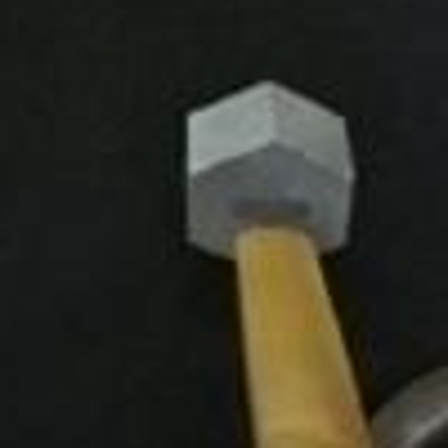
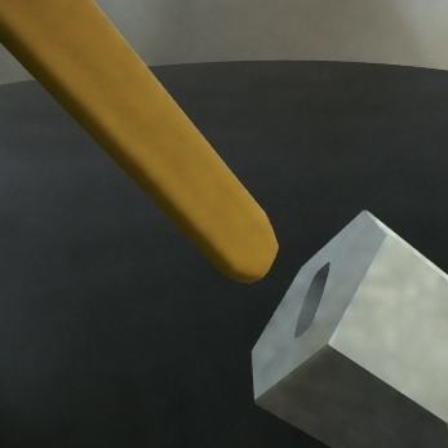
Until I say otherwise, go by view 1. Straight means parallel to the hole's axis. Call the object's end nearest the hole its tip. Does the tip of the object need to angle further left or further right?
Further right

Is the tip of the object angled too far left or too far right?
Too far left

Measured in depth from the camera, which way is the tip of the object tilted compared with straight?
Away from the camera

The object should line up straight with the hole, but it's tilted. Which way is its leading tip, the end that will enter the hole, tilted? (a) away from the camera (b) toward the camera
a
